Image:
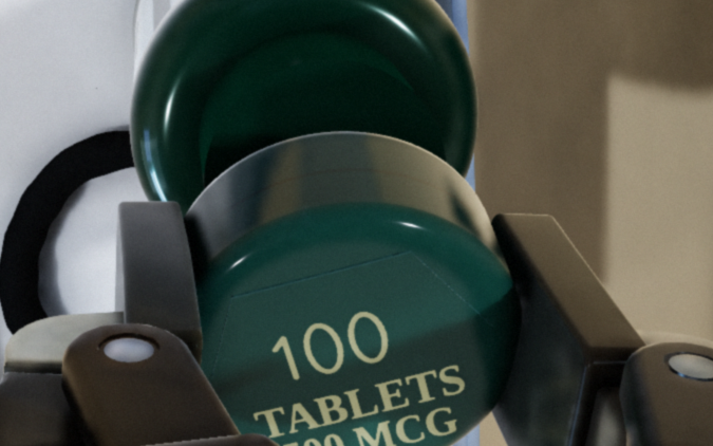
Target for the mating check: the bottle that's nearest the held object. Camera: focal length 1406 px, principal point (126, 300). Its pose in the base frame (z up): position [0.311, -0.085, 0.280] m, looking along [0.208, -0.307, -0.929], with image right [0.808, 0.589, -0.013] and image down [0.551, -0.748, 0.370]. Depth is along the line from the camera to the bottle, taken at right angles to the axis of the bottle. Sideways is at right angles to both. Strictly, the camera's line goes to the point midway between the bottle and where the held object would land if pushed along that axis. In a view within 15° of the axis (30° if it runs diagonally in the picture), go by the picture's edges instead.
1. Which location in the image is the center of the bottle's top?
(324, 179)

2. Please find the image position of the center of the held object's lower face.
(329, 268)

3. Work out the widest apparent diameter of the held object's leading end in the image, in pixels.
326 px

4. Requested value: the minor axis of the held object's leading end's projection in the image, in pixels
259 px

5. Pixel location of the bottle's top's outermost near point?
(283, 67)

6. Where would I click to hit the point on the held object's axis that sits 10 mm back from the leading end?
(339, 318)

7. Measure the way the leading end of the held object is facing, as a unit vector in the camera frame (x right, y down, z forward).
[0.00, -0.60, 0.80]

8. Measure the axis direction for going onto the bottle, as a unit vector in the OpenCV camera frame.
[0.01, -0.37, 0.93]

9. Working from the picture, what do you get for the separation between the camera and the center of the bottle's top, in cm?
18.3 cm

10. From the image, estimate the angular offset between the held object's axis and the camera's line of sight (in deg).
36.5°

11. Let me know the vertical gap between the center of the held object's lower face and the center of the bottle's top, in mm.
11.9 mm

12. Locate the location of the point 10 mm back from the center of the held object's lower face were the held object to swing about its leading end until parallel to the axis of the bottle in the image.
(340, 299)

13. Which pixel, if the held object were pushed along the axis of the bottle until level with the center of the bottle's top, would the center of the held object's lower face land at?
(318, 236)

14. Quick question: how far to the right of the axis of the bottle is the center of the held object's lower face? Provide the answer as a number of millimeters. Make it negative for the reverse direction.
-3.3

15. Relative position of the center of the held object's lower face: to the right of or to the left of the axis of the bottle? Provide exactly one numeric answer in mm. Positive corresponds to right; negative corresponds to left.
-3.3

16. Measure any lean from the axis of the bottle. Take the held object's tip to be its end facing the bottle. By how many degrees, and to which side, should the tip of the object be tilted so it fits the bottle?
5.3° to the left

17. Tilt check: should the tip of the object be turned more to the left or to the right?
left

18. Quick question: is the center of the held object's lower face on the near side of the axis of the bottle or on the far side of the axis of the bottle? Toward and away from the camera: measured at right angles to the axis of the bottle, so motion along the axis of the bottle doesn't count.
Far side

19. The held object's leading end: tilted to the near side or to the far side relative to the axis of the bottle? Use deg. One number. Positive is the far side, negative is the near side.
-14.4

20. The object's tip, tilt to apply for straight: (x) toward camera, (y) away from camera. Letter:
y

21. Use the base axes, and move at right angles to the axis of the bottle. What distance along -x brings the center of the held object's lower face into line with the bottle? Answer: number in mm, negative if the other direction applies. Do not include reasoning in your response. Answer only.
4.3

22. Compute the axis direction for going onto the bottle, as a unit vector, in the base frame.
[0.00, 0.00, -1.00]

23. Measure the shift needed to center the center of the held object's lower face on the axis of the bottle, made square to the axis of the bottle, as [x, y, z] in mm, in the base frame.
[-4.3, 6.5, 0.0]
